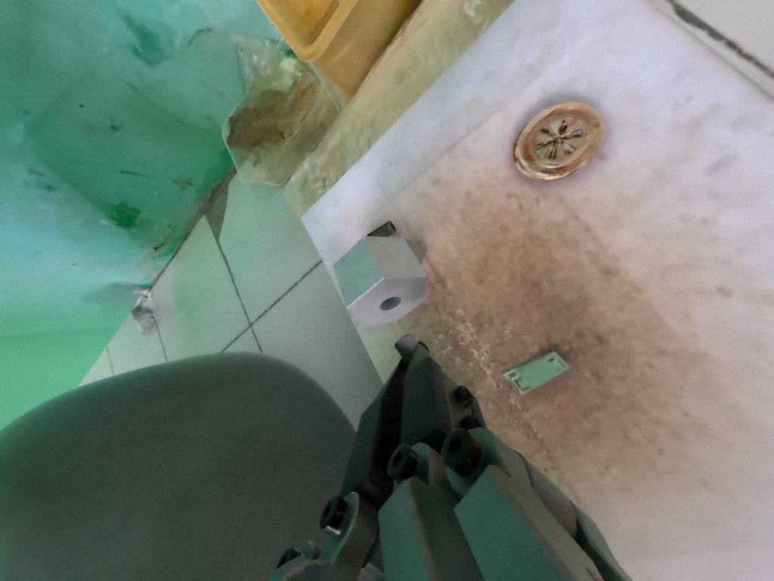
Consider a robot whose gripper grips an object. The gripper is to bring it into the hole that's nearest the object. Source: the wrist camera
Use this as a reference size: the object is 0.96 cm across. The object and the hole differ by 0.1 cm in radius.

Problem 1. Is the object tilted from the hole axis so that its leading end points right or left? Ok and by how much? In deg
Left, 11 degrees
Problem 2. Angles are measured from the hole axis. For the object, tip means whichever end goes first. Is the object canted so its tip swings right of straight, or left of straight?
Left
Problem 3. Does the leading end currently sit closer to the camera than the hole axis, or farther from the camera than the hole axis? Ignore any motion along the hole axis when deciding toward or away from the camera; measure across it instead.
Closer
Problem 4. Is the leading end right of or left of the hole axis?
Left
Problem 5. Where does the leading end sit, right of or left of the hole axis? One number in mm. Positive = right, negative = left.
-2
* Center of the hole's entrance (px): (390, 303)
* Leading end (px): (402, 340)
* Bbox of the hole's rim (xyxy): [379, 296, 401, 310]
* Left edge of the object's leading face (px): (394, 346)
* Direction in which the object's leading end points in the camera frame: [-0.54, -0.71, 0.45]
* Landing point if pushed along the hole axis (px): (386, 303)
